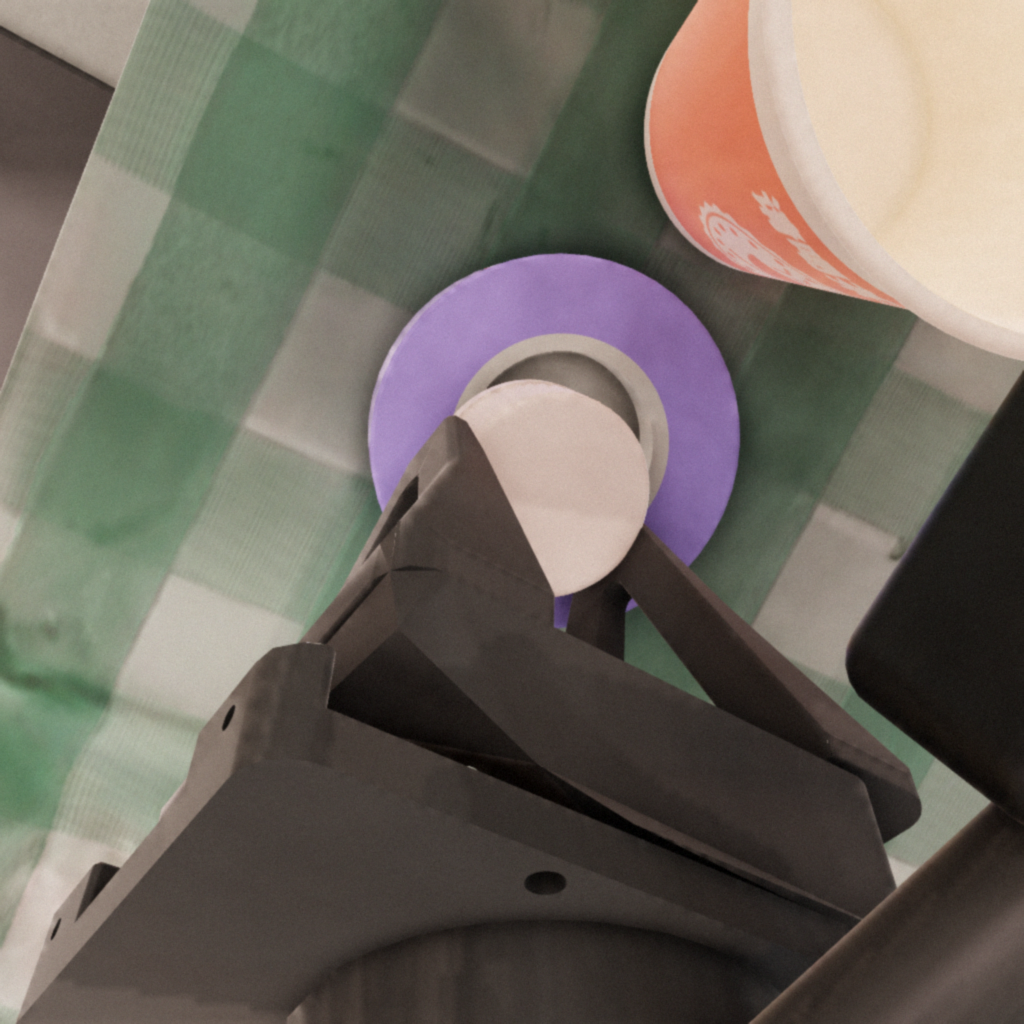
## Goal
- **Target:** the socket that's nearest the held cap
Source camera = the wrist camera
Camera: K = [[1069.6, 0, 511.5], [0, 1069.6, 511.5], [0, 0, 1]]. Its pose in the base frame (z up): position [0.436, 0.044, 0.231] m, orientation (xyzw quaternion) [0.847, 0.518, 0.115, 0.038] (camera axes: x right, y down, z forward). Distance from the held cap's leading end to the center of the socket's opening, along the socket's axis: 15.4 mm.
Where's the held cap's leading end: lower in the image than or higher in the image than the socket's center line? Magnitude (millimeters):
4.1 mm lower
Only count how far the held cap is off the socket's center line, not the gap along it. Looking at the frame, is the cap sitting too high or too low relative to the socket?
Too low
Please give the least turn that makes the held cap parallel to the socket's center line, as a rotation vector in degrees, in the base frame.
[7, -6, 0]
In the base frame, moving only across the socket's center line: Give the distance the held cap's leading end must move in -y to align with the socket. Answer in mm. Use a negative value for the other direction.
-10.7
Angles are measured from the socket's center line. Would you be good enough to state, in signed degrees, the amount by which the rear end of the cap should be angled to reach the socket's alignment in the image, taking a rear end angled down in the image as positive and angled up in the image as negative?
-2.2°
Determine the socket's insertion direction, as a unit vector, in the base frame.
[0.00, 0.00, -1.00]
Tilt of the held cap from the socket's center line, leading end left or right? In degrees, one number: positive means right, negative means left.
-8.8
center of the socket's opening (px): [560, 447]
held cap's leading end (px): [525, 480]
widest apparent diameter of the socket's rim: 191 px
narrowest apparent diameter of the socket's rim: 184 px
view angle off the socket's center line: 13.6 deg
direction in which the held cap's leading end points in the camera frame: [-0.30, -0.22, 0.93]
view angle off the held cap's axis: 21.5 deg
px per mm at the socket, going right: 4.8
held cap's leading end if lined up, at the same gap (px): [576, 457]
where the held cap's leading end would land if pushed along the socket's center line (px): [512, 468]
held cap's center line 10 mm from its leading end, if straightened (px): [534, 489]
